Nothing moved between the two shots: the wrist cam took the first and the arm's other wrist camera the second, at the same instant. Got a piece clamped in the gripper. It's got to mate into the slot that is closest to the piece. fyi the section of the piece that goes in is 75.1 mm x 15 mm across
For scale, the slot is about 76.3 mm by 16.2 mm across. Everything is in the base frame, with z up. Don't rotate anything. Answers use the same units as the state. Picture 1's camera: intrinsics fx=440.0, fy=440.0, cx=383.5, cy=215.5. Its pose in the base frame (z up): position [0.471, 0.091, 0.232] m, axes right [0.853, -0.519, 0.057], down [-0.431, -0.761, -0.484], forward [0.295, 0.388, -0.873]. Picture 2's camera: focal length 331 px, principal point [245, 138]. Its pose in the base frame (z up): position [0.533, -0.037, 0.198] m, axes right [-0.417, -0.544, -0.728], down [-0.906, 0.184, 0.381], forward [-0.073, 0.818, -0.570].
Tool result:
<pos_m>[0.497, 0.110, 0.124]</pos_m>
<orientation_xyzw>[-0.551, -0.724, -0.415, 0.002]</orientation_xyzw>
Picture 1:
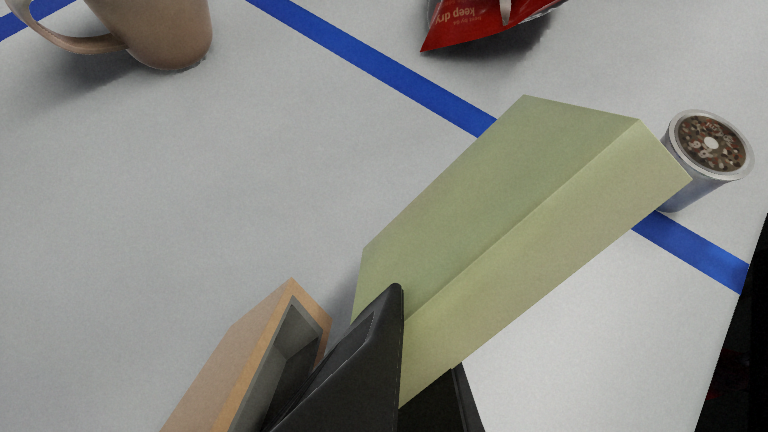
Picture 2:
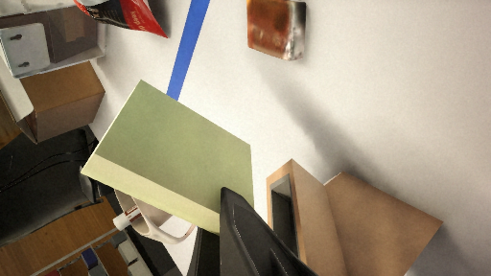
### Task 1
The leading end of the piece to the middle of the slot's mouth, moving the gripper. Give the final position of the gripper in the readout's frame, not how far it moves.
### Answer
[0.466, 0.108, 0.112]

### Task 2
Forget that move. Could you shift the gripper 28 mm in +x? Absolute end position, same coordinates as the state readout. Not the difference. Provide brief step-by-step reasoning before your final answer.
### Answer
Now at [0.497, 0.110, 0.124]
Move by [0.028, 0.000, 0.000]
x: 0.497 + 0.028 = 0.525
y: 0.110 + 0.000 = 0.110
z: 0.124 + 0.000 = 0.124
So: [0.525, 0.110, 0.124]
